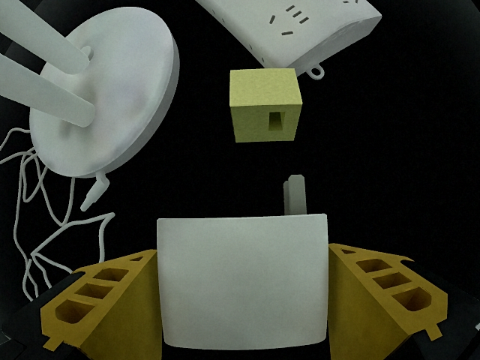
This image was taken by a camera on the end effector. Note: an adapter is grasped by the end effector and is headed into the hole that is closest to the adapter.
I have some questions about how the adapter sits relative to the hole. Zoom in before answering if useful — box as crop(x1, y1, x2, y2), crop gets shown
crop(190, 90, 430, 330)
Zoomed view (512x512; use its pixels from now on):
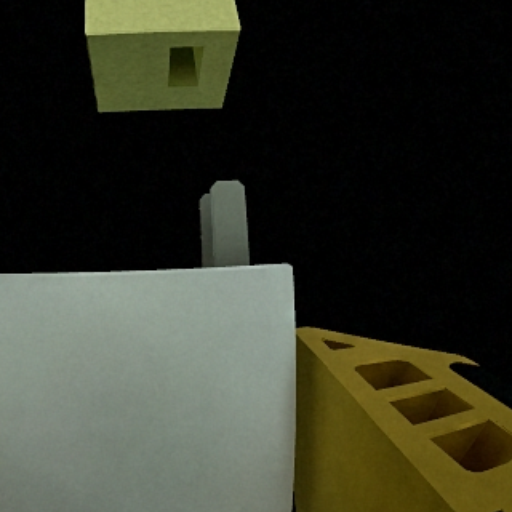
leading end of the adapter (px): (219, 188)
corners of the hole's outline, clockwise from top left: (170, 47), (204, 46), (198, 86), (167, 87)
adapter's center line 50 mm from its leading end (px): (228, 438)
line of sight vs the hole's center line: 54°
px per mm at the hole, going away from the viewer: 2.6
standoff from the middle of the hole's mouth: 30.4 mm
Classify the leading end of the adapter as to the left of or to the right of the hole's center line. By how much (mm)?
right, 4.4 mm
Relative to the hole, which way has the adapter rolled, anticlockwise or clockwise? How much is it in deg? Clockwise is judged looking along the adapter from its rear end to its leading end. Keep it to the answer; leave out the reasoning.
clockwise, 3°
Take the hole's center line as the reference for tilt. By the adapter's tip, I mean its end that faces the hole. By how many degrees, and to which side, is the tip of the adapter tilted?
2° to the right
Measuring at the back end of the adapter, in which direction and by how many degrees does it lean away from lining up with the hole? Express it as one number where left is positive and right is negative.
+2°
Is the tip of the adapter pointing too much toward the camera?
Yes
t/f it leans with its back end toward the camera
false
